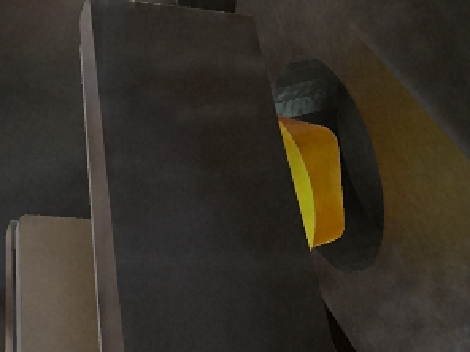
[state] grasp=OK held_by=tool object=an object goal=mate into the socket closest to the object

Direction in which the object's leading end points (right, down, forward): [0.88, -0.18, 0.43]

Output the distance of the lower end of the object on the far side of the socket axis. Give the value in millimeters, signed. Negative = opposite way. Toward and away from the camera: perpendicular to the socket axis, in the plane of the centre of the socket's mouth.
+0.4
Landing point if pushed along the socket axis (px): [323, 170]
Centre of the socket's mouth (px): [323, 164]
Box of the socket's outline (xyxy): [272, 54, 383, 273]
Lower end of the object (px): [306, 174]
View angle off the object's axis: 55 degrees

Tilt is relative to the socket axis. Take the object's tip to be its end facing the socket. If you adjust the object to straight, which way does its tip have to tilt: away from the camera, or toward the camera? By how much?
Toward the camera, 11 degrees

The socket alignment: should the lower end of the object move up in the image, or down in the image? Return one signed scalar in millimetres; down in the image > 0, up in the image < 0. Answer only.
-0.7
